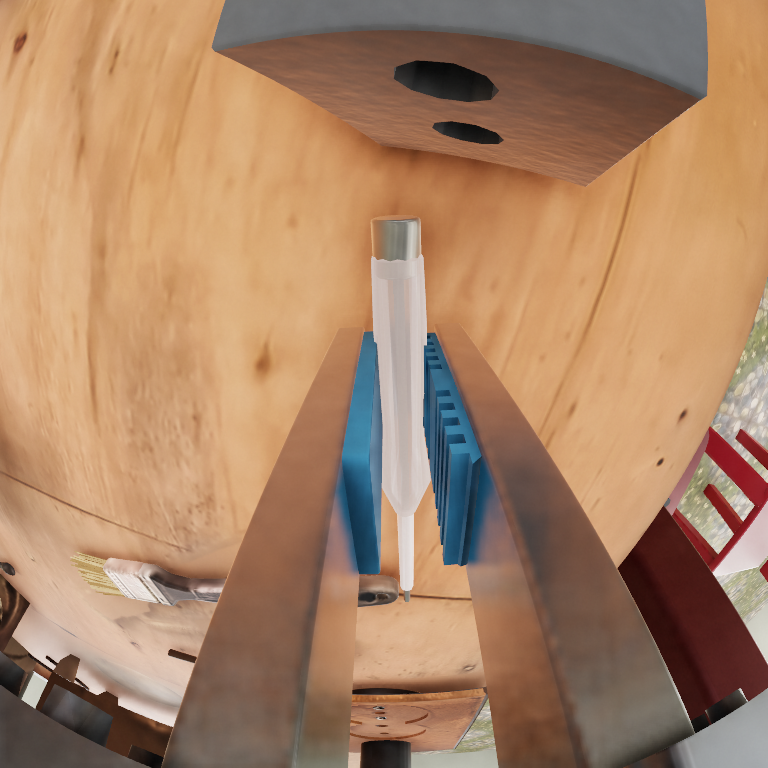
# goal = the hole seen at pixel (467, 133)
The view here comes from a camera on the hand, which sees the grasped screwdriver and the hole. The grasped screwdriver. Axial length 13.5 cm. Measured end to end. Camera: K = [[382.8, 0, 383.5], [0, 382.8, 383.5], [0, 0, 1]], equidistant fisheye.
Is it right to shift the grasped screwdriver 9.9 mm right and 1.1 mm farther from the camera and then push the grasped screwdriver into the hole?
No. Tilt the grasped screwdriver's tail end 12° left and 8° closer to the camera, pivoting on its leading end. Then make that move, and slide it straight in.
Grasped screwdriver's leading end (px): (395, 217)
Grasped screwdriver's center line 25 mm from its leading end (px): (400, 341)
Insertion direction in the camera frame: [0.17, -0.90, -0.41]
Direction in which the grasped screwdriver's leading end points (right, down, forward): [-0.05, -0.85, -0.52]
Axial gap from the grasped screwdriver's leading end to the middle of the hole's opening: 18.5 mm
